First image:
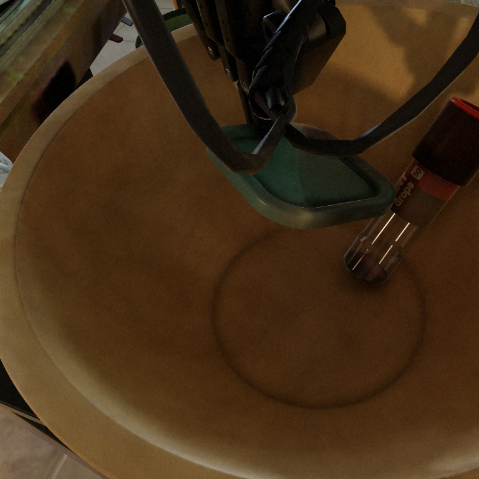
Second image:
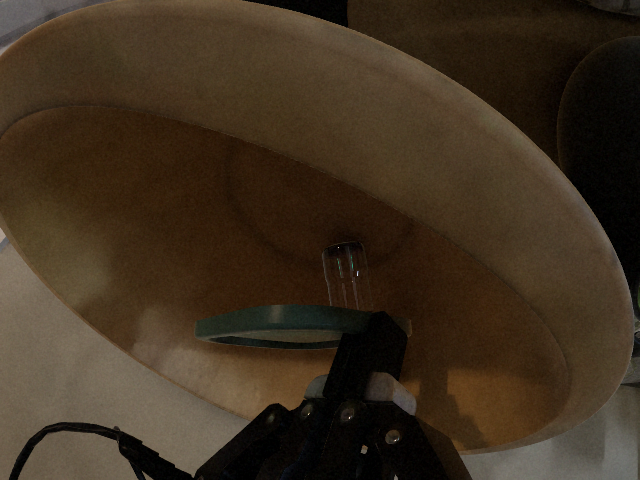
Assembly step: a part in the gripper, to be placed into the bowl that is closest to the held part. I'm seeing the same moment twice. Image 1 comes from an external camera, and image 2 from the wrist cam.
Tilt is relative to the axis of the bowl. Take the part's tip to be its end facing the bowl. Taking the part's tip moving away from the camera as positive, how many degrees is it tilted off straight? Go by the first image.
-14.3°
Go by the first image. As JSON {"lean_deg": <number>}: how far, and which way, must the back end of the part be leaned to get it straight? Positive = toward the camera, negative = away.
{"lean_deg": 14.3}
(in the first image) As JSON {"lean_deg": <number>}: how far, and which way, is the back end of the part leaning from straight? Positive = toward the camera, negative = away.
{"lean_deg": -14.3}
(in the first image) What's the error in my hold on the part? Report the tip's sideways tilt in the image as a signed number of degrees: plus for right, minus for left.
-20.7°
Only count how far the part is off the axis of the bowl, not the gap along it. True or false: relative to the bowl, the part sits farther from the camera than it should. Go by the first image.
True
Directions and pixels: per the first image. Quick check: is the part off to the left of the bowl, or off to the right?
It's off to the left.
